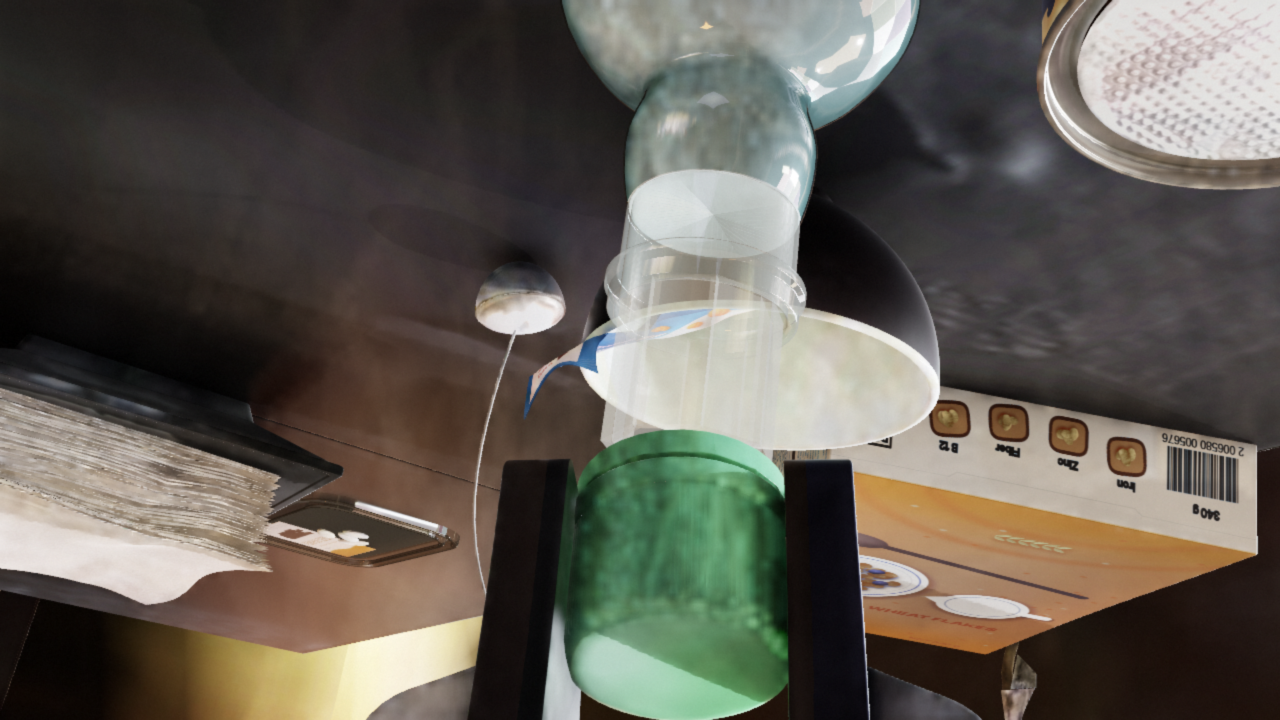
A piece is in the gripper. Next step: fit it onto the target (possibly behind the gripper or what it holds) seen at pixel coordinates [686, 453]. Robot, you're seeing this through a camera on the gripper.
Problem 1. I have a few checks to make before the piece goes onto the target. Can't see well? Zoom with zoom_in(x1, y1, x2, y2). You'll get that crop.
zoom_in(480, 300, 900, 720)
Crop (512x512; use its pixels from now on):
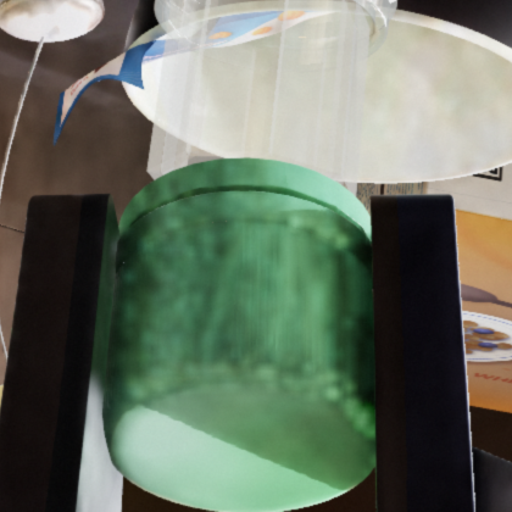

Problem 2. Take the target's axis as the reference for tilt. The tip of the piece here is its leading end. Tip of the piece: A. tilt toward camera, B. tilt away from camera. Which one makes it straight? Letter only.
A

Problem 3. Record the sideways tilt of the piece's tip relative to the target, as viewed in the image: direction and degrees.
Left, 4°

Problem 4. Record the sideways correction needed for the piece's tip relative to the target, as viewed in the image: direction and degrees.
Right, 4°

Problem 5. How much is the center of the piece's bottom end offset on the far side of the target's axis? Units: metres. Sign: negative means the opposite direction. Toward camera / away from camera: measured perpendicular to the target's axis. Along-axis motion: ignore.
0.000

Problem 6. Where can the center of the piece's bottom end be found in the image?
(246, 239)

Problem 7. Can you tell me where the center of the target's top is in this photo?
(251, 187)

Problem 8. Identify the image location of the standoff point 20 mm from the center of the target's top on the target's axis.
(228, 391)

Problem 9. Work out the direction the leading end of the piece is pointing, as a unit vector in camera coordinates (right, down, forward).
[0.04, -0.72, 0.69]

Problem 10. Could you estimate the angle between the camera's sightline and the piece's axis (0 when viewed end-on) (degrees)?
53 degrees

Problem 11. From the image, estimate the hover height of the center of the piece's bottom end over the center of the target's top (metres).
0.005 m

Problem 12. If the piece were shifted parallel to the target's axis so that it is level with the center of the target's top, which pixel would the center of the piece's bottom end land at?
(252, 189)

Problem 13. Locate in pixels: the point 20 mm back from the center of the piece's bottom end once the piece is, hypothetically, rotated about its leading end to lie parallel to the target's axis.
(222, 449)

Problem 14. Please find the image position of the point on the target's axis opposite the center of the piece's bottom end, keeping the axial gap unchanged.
(245, 237)
